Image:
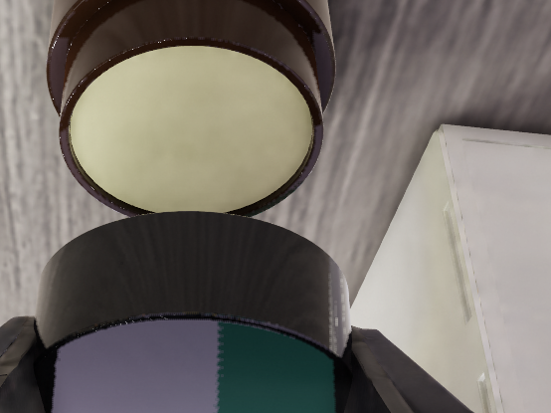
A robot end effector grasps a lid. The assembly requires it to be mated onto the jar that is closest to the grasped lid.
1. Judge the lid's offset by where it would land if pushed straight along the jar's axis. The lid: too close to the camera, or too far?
Too far
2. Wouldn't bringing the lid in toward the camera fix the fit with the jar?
Yes
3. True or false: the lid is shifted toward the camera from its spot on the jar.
False
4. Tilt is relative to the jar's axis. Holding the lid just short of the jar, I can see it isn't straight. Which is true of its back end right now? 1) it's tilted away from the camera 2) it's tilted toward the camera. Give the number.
1
